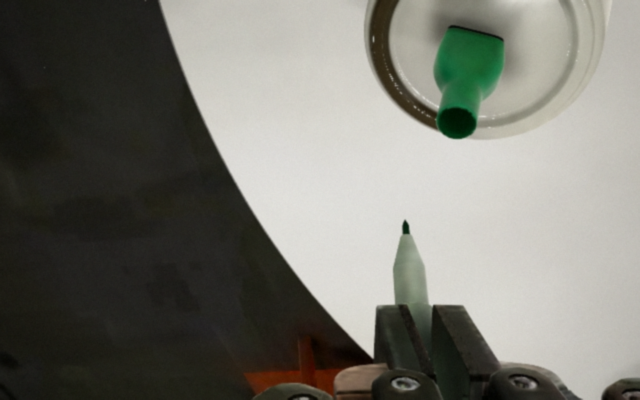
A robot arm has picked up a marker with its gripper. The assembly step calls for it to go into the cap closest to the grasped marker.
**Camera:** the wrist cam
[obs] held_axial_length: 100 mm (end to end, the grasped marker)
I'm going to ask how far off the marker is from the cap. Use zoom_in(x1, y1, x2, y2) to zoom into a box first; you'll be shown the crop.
zoom_in(230, 90, 540, 400)
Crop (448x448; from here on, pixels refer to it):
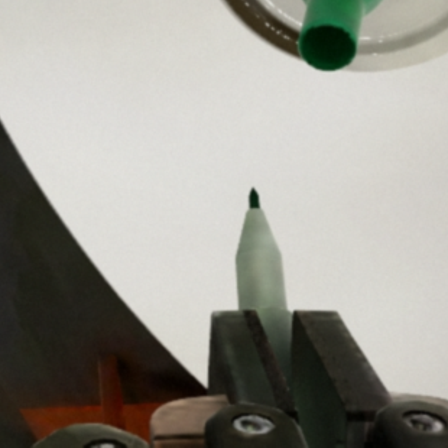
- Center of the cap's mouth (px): [327, 47]
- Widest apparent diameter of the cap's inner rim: 52 px
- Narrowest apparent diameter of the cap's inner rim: 43 px
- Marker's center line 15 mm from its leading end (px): [259, 262]
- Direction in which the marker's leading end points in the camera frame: [-0.02, -0.89, 0.45]
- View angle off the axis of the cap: 33 deg
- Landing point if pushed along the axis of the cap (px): [268, 127]
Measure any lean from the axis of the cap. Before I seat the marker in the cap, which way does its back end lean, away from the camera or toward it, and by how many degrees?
Away from the camera, by 24 degrees.
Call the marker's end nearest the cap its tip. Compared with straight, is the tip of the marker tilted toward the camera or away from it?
The tip is tilted 24° toward the camera.
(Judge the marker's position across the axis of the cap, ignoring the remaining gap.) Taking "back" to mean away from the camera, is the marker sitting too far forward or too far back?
too far back
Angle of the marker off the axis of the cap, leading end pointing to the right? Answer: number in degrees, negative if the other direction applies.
-17
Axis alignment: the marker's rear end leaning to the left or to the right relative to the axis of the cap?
Right
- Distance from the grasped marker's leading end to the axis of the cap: 22.2 mm
